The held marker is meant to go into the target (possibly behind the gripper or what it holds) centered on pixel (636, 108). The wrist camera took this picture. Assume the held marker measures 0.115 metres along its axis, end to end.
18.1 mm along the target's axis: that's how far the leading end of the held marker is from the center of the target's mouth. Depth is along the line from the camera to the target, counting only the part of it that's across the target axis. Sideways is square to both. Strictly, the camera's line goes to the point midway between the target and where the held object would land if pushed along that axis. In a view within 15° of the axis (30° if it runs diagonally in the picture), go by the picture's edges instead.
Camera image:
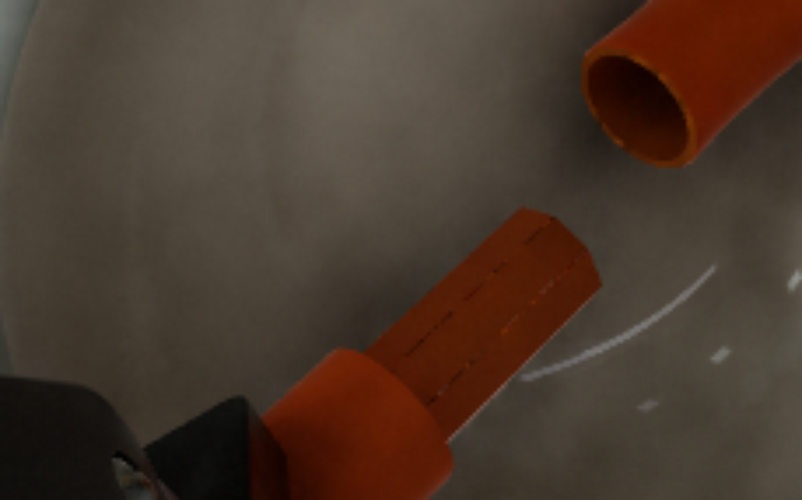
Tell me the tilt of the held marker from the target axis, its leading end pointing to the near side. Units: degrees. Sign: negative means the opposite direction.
0

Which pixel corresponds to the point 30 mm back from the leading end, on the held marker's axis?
(370, 433)

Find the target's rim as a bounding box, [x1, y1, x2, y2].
[587, 55, 688, 161]

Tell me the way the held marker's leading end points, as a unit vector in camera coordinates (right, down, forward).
[0.64, -0.57, 0.51]

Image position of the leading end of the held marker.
(555, 254)

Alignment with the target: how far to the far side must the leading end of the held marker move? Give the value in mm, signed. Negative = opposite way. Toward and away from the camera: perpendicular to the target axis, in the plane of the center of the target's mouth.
-5

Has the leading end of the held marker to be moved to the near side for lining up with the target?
Yes

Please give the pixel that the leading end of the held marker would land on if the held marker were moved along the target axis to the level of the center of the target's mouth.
(653, 161)

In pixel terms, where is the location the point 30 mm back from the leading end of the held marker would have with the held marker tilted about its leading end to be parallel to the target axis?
(368, 431)

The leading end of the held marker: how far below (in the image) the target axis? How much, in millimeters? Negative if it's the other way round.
+6

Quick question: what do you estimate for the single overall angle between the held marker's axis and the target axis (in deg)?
1°
